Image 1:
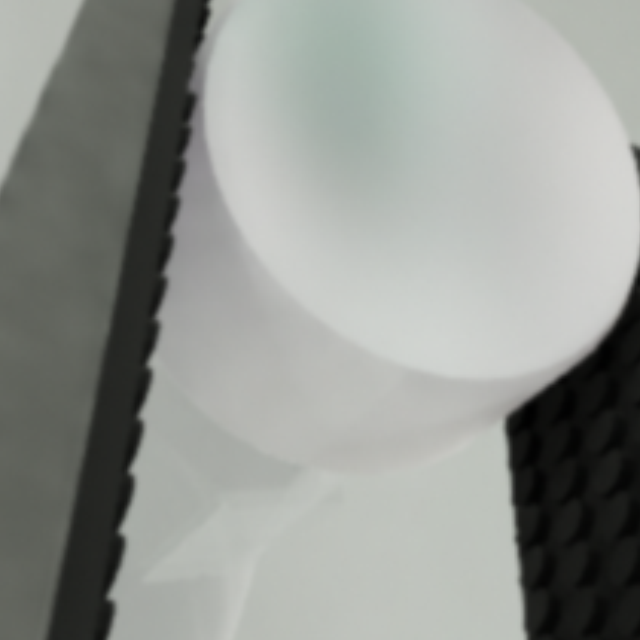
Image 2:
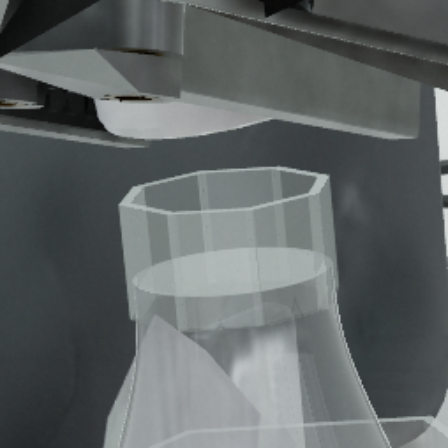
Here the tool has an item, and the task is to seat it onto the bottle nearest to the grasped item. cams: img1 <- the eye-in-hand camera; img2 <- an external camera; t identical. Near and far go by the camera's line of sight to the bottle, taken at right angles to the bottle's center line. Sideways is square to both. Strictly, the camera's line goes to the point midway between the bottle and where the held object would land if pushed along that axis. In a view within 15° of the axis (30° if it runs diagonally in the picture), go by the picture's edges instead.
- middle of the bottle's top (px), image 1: (244,351)
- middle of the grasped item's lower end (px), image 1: (323,271)
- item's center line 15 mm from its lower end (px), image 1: (411,176)
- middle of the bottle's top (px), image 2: (223,189)
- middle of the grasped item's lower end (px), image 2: (227,103)
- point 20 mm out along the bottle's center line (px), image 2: (210,37)
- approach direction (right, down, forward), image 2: [0.08, 0.97, 0.24]
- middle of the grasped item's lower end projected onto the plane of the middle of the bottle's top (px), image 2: (234,187)
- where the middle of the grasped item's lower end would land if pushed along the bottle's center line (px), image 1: (255,339)
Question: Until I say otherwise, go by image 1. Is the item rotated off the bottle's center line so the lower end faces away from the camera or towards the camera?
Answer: away
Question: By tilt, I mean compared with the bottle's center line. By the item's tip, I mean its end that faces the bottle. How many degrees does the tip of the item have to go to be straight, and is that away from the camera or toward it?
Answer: 8°, toward the camera
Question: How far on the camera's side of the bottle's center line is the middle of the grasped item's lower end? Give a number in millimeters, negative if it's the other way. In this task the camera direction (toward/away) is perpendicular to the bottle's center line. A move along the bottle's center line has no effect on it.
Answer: -1.7
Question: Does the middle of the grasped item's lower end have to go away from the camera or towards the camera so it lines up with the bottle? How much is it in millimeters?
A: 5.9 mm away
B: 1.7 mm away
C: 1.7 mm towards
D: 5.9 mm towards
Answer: C
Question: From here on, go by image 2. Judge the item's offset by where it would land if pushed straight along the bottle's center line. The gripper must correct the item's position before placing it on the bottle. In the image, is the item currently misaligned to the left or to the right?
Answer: To the right
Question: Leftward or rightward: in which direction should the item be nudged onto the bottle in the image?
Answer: Leftward
